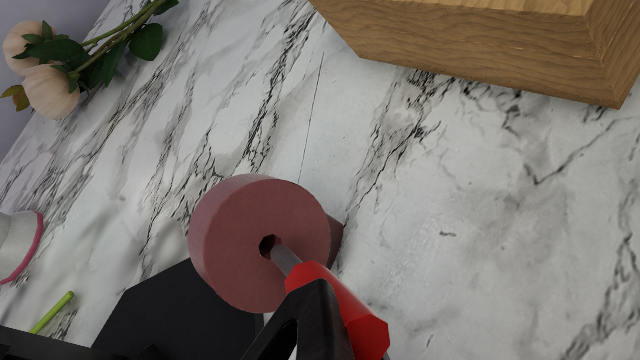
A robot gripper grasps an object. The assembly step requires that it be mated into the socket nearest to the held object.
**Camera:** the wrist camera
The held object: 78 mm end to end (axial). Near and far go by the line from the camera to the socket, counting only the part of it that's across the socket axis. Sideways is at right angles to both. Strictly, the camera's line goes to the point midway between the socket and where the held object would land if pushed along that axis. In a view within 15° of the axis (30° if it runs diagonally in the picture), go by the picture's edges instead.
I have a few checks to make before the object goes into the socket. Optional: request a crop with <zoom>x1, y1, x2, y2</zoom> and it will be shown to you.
<zoom>230, 200, 330, 300</zoom>
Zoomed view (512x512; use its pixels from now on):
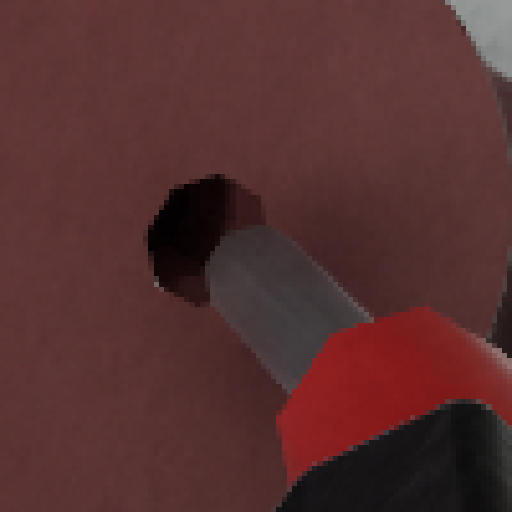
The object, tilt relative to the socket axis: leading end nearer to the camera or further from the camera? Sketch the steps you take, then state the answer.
If it were straight, the object would be seen about 26° from end-on
It's seen about 24° from end-on
Its tail end leans 26 - 24 = 2° nearer to the camera, so its leading end points further from the camera
So: Further
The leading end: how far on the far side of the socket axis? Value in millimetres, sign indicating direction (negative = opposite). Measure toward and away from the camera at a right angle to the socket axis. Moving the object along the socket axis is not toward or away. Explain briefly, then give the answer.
Leading end at (234, 251), socket at (208, 240)
Gap along the axis ≈ 6.0 mm
Pushed straight in, it lands at (205, 235)
Its miss has a component of 5.9 px nearer to the camera
Scale that way ≈ 11.8 px/mm
Offset = 5.9 / 11.8 = 0.5 mm
So: -0.5
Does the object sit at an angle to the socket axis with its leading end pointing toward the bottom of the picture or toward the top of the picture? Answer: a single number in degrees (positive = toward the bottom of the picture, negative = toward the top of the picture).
-7
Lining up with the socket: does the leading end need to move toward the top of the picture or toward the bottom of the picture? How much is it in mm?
0.2 mm down
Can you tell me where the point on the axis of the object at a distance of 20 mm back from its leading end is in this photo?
(316, 341)
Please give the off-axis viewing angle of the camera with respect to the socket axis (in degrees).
25
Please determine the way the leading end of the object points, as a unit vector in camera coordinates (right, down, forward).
[-0.36, -0.19, 0.92]
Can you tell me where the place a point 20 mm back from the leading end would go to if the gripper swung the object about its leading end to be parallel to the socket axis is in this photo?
(345, 314)
